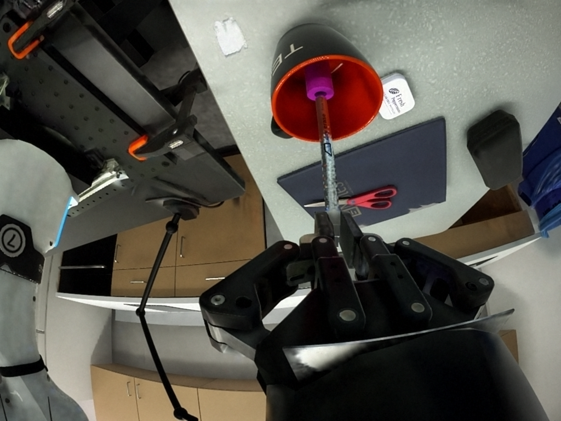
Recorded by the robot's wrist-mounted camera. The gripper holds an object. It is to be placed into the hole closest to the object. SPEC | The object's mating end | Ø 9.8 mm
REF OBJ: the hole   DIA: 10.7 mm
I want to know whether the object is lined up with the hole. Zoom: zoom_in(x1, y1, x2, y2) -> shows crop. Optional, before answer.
zoom_in(270, 50, 370, 150)
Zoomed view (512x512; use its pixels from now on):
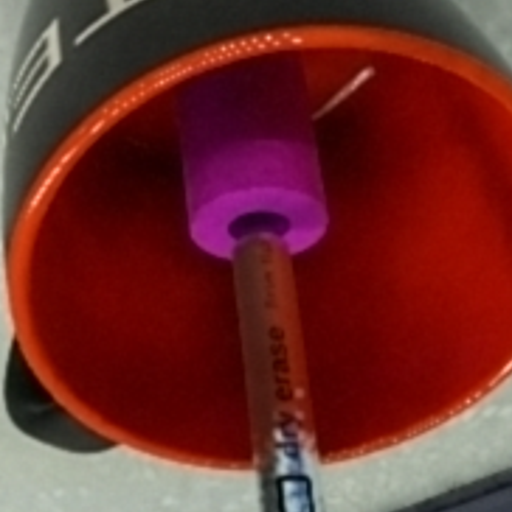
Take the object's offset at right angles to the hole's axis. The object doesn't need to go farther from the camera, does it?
Yes, it does.
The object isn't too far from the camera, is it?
No, it isn't.
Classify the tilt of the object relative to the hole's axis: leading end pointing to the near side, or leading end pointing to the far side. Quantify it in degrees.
8° to the far side
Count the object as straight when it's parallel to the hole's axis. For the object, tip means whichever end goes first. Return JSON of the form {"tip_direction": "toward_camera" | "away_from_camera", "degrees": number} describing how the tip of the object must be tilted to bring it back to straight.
{"tip_direction": "toward_camera", "degrees": 8}
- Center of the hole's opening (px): [259, 227]
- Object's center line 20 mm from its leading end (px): [272, 343]
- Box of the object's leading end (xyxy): [230, 229, 289, 265]
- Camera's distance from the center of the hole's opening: 22.3 cm
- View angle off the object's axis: 51°
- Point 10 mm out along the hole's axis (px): [265, 277]
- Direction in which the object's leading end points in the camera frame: [-0.02, -0.97, 0.24]
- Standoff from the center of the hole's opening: 6 mm
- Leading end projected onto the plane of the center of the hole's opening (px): [256, 220]
